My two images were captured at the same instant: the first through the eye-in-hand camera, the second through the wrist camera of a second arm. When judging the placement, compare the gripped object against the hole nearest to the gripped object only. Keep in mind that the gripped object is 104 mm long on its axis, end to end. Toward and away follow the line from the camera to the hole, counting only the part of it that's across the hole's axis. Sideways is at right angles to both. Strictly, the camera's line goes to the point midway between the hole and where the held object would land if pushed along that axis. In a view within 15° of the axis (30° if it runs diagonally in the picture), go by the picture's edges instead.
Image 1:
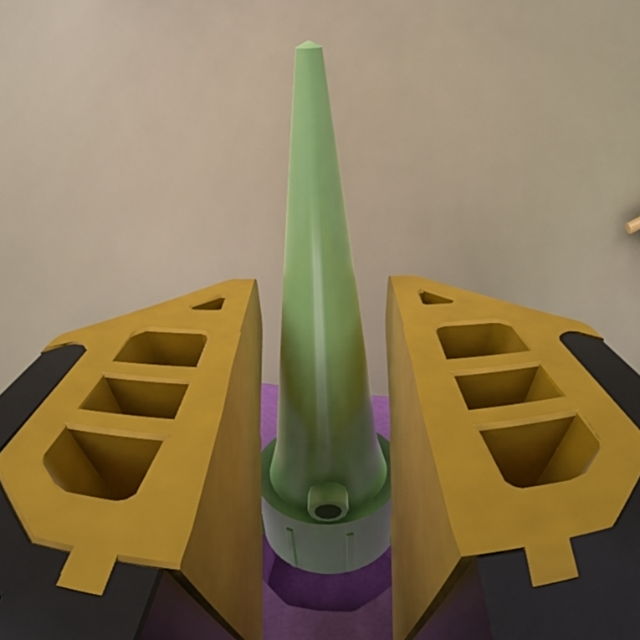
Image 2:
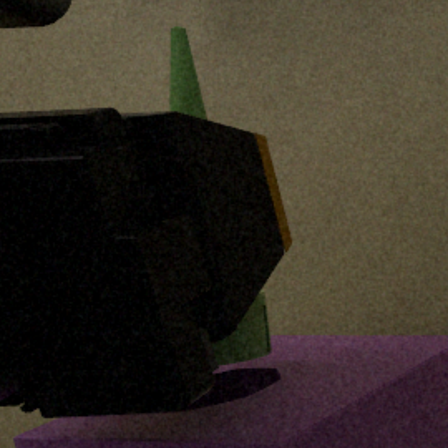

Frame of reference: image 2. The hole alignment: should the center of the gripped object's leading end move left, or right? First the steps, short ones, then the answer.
Leading end at (216, 359), hole at (215, 388)
Gap along the axis ≈ 8.6 mm
Pushed straight in, it lands at (222, 385)
Its miss has a component of 7.5 px right
Scale that way ≈ 3.87 px/mm
Offset = 7.5 / 3.87 = 1.9 mm
So: Left
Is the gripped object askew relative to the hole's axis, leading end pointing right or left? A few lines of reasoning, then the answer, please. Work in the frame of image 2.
Leading end at (216, 359)
50 mm back along its center line: (198, 201)
If it were straight, that would be at (181, 203)
The difference has a component of 17.9 px right
At about 3.97 px/mm, that's 17.9 / 3.97 = 4.5 mm
Its back end leans asin(4.5 / 50) = 5° that way, so its leading end points left
So: Left
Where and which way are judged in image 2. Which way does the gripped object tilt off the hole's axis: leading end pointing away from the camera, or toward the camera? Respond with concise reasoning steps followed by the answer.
If it were straight, the gripped object would be seen about 76° from end-on
It's seen about 82° from end-on
Its back end leans 82 - 76 = 6° away from the camera, so its leading end points toward the camera
So: Toward
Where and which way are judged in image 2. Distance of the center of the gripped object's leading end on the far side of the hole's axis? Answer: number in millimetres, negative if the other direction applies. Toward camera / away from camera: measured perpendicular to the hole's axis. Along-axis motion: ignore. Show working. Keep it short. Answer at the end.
Image 2: leading end at (216, 359), hole at (215, 388)
Image 1: leading end at (330, 521), hole at (330, 545)
Let g be the gap along the axis, d the offset away from image 2's camera, and s the offset to the right in image 2
s ≈ 1.9 mm
In image 2 it looks 8.7 mm out along the axis: 0.96 g + 0.27 d = 8.7
In image 1 it looks 5.9 mm out along the axis: 0.41 g + 0.75 d + 0.51 s = 5.9
Solving: g = 8.5 mm, d = 1.9 mm
So: 1.9
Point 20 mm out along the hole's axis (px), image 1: (327, 509)
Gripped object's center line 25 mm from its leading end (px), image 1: (327, 453)
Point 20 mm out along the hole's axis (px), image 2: (201, 327)
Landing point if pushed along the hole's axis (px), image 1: (331, 536)
